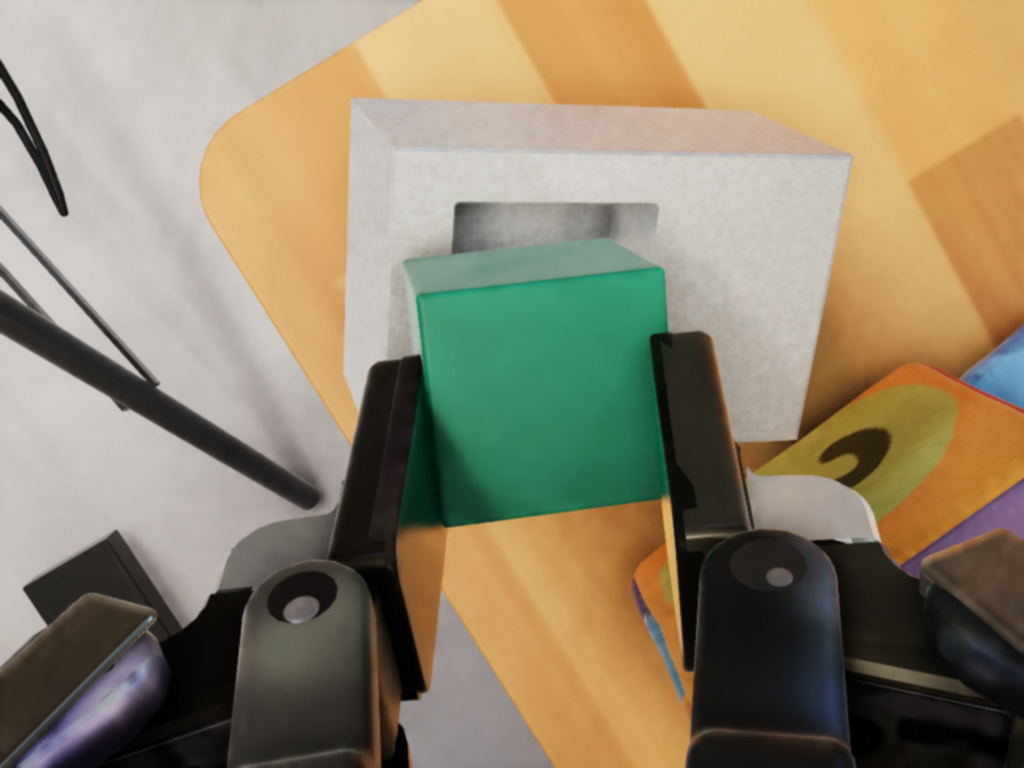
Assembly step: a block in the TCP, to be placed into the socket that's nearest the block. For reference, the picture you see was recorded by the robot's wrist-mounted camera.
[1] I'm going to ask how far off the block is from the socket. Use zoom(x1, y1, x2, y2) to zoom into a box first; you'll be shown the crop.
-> zoom(270, 70, 840, 640)
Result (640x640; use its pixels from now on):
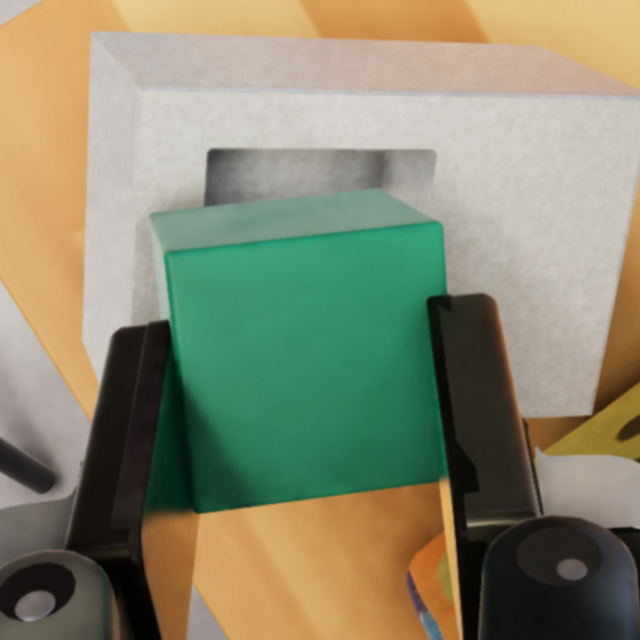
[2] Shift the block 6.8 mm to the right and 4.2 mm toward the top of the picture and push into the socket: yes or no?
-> No. Tilt the block's back end 8° to the right and 11° toward the bottom of the picture, pivoting on its leading end. Turn it 8° clockwise, as seen from its back end. Then make that move, and guide it straight in.
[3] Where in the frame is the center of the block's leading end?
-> x=276, y=312
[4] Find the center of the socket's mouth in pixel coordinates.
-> x=314, y=261
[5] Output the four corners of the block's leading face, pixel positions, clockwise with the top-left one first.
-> x=148, y=212, x=382, y=186, x=397, y=406, x=173, y=434
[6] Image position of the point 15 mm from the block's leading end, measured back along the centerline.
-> x=294, y=338
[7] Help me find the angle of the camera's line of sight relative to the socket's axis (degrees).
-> 27
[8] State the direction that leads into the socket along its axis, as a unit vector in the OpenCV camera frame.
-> [-0.28, -0.40, 0.87]
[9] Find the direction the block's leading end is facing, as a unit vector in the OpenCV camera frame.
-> [-0.14, -0.24, 0.96]
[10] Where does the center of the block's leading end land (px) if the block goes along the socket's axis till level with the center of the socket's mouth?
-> x=264, y=296
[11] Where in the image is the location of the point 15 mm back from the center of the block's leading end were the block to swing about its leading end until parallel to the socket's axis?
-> x=312, y=360
